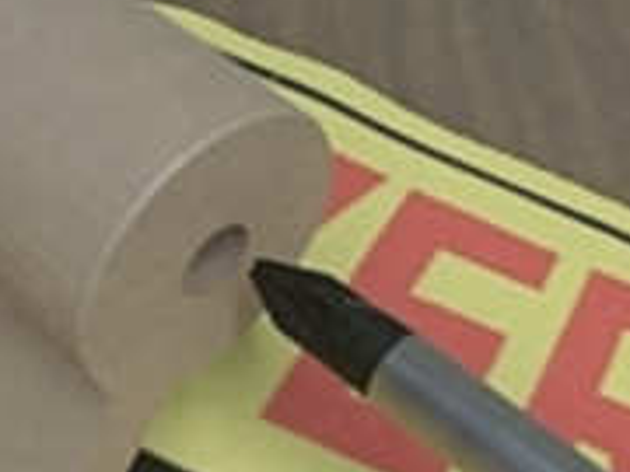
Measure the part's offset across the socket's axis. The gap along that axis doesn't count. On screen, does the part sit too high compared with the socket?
Yes
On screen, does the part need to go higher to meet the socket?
No
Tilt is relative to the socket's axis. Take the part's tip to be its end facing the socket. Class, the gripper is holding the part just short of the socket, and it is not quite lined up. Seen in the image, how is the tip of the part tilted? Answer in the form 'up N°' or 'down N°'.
down 2.0°
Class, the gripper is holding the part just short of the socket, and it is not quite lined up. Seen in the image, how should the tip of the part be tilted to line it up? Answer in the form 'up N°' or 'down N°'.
up 2.0°
